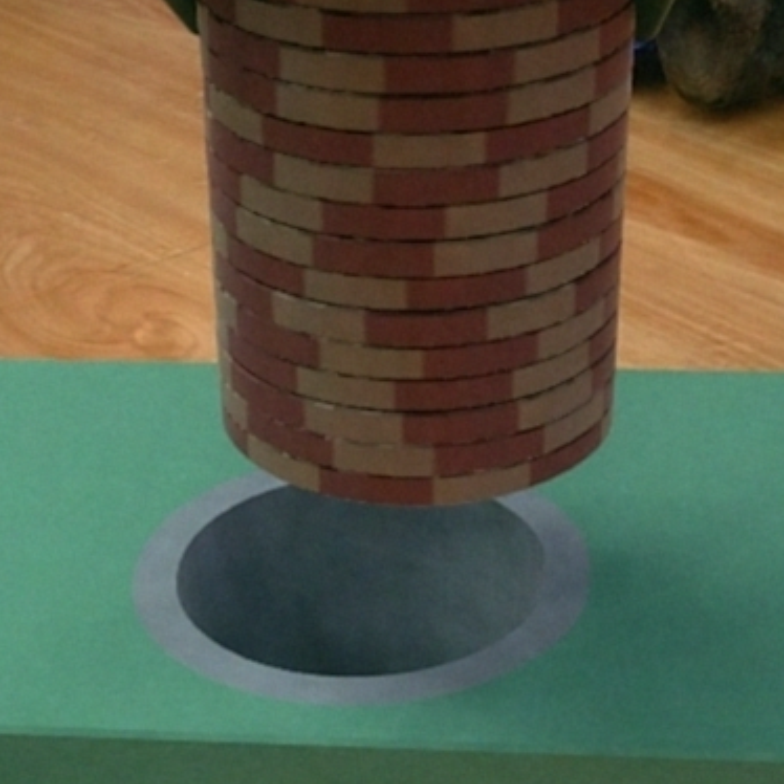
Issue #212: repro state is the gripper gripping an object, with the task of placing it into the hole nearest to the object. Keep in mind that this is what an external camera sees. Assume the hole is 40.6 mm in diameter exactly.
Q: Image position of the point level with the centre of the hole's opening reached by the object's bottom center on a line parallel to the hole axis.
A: (422, 592)

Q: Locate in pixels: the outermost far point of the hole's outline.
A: (360, 473)

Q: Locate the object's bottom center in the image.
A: (417, 406)

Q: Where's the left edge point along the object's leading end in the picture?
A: (221, 410)

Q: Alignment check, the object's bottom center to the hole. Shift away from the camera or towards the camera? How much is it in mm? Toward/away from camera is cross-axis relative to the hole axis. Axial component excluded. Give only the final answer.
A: away, 5.0 mm

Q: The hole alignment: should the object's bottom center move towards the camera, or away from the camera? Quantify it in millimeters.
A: away, 5.0 mm

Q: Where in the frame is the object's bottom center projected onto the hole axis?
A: (353, 385)

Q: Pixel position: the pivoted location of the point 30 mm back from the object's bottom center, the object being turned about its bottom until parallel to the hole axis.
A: (411, 120)

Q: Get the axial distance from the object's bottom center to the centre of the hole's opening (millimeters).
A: 22.2 mm

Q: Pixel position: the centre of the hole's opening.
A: (361, 568)

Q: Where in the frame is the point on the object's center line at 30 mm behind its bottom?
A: (416, 119)
